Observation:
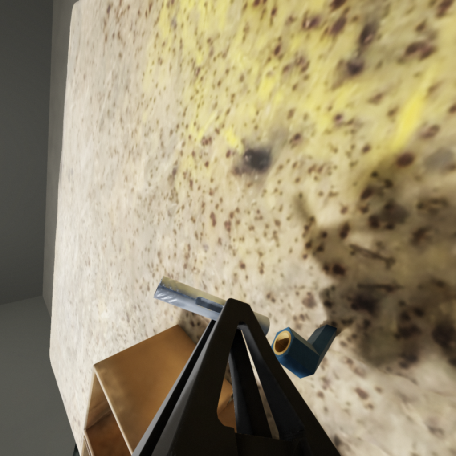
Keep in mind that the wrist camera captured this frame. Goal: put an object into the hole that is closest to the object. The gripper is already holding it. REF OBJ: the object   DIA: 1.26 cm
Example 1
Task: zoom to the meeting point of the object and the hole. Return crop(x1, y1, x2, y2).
crop(200, 240, 340, 380)
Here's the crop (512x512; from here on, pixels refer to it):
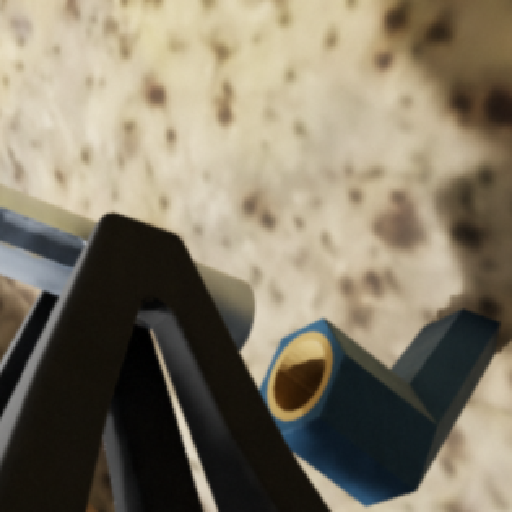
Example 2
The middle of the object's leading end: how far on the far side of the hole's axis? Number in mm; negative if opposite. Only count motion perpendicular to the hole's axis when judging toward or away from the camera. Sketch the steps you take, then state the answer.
Leading end at [233, 318], hole at [299, 374]
Gap along the axis ≈ 20.0 mm
Pushed straight in, it lands at [319, 384]
Its miss has a component of 23.0 px to the near side
Scale that way ≈ 3.58 px/mm
Offset = 23.0 / 3.58 = 6.4 mm
Answer: -6.4
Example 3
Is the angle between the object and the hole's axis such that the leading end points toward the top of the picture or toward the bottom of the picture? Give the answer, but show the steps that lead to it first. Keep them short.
Leading end at [233, 318]
30 mm back along its center line: [78, 258]
If it were straight, that would be at [99, 214]
The difference has a component of 47.4 px toward the bottom of the picture
At about 6.35 px/mm, that's 47.4 / 6.35 = 7.5 mm
Its tail end leans asin(7.5 / 30) = 14° that way, so its leading end points toward the top of the picture
Answer: up
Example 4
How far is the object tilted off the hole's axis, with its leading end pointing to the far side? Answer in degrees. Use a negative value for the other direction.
3
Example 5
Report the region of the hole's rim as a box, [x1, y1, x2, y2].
[273, 340, 325, 411]
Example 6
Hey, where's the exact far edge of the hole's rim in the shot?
[281, 361]
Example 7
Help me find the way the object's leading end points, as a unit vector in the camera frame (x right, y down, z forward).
[0.88, 0.42, 0.22]
